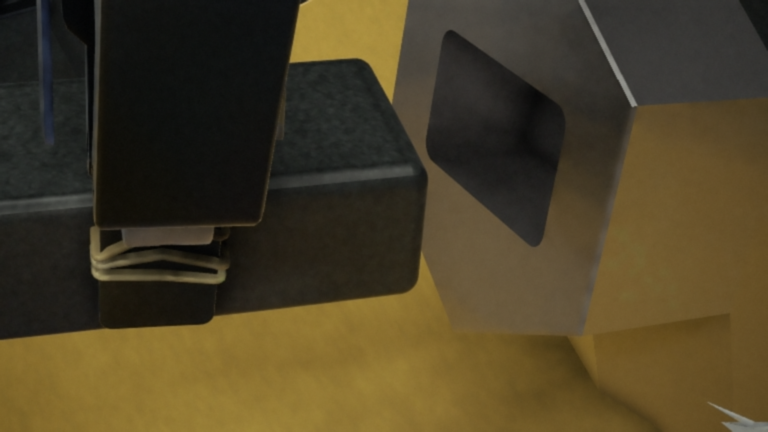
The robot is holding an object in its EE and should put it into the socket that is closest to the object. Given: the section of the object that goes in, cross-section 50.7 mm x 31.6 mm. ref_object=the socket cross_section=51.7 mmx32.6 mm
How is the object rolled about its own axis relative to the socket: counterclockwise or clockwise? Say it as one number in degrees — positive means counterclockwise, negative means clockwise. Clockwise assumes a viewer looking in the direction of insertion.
-7
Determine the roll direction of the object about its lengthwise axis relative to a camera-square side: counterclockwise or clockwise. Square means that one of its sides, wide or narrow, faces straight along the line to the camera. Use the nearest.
clockwise
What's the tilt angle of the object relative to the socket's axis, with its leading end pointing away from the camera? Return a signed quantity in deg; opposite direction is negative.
-13
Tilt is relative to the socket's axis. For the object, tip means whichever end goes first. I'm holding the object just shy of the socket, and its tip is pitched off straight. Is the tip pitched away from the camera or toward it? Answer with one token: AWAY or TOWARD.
TOWARD
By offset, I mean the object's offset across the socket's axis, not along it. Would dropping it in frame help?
No
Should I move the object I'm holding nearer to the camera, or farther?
I should move it nearer.
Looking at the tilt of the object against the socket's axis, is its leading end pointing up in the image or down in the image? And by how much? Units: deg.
1° up
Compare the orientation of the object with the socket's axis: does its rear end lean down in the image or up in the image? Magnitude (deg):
1° down
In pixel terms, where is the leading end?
(395, 170)
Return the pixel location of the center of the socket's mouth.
(490, 134)
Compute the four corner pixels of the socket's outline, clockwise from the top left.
(445, 24), (570, 112), (539, 253), (422, 153)
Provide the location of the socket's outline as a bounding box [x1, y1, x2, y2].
[422, 24, 570, 253]
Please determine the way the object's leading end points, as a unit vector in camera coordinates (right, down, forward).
[0.96, -0.10, 0.26]
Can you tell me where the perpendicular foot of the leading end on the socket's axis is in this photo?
(398, 141)
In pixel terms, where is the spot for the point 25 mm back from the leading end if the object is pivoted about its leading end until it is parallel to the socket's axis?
(290, 179)
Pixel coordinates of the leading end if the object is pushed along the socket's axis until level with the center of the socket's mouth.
(487, 162)
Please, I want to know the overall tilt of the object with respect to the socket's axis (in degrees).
13
